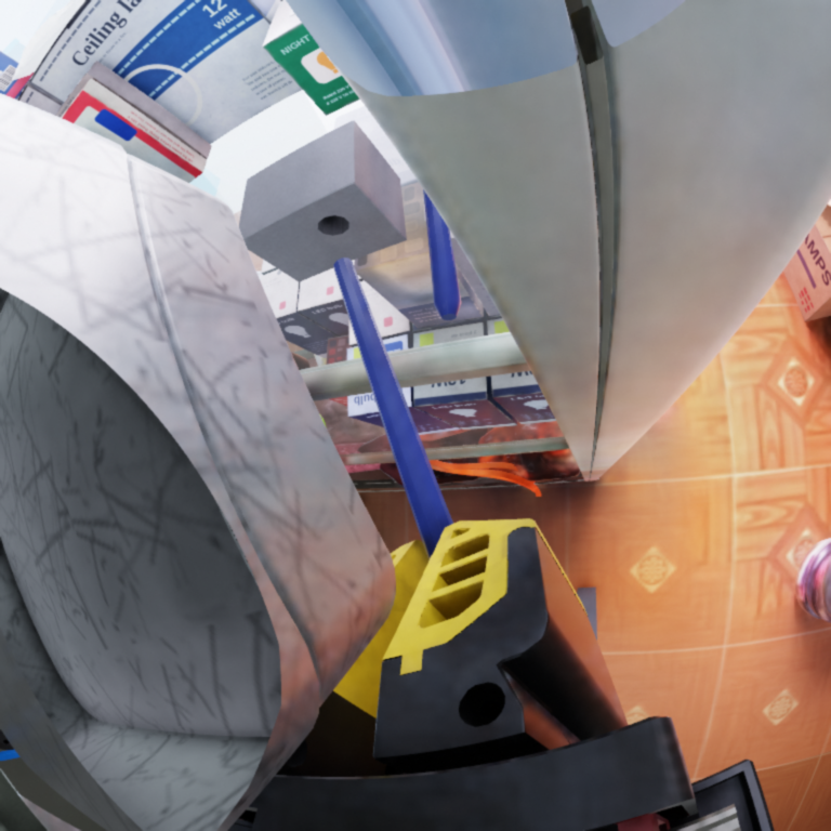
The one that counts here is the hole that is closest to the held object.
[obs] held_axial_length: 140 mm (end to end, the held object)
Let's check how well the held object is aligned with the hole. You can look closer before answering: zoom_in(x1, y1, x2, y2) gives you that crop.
zoom_in(270, 170, 430, 330)
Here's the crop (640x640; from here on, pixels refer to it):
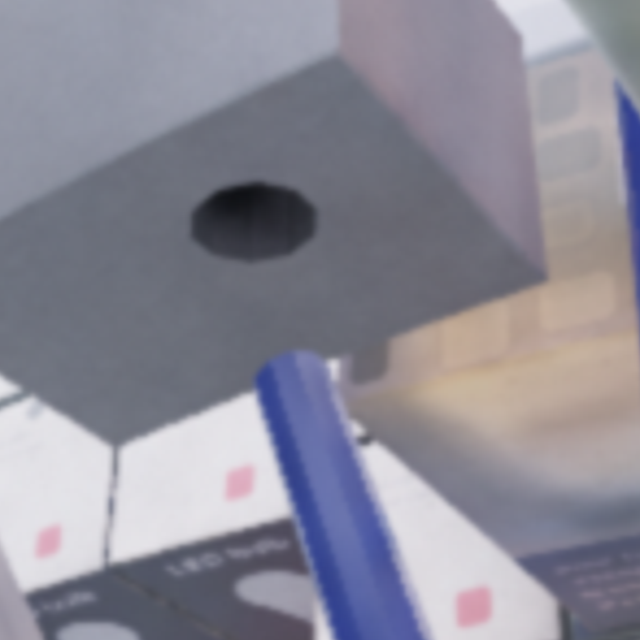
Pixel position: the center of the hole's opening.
(253, 223)
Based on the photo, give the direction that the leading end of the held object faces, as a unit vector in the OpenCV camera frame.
[-0.33, -0.86, 0.38]
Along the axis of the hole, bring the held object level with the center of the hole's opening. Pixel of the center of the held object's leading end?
(289, 217)
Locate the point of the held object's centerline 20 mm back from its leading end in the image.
(339, 518)
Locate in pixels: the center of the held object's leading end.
(291, 379)
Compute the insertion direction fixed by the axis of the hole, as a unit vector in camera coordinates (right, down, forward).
[-0.09, -0.97, 0.22]
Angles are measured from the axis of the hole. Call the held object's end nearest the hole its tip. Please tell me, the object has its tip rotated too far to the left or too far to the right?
Too far to the left.
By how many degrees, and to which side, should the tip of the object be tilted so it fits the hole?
12° to the right
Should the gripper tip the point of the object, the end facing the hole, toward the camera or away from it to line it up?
Toward the camera
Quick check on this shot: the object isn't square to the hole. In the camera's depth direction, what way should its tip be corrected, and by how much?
Toward the camera, 13°
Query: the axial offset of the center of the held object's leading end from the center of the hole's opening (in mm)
21.7
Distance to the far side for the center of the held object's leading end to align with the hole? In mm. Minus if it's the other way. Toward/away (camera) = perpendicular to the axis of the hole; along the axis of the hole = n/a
0.8
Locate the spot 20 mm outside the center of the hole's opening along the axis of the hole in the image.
(253, 372)
